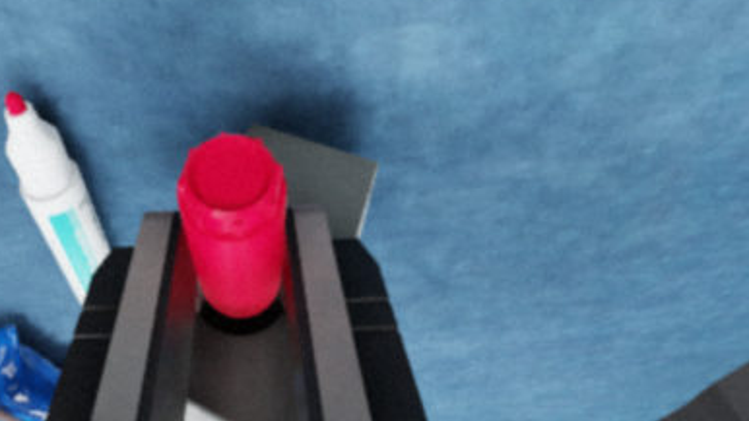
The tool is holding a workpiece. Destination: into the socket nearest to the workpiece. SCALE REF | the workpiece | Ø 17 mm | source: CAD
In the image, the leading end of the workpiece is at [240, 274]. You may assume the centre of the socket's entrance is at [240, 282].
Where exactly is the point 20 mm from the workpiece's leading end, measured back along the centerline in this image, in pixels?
[236, 237]
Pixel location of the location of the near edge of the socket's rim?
[242, 335]
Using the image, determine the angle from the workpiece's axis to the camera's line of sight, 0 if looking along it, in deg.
18
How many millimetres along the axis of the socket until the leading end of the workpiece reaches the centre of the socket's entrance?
2.6 mm
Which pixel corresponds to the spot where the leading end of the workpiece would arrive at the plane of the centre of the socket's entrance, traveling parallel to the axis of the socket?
[240, 280]
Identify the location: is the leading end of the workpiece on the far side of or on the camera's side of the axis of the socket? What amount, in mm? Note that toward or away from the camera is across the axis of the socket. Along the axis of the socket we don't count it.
0.4 mm to the far side
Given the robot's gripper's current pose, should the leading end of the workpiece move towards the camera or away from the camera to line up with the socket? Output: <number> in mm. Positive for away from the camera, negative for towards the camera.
-0.4
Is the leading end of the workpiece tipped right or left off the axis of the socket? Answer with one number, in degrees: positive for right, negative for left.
1
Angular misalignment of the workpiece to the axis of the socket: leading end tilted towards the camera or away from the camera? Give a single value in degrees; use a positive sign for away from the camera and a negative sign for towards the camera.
10
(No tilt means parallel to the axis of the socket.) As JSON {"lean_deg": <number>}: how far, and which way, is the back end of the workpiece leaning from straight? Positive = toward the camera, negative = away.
{"lean_deg": 10}
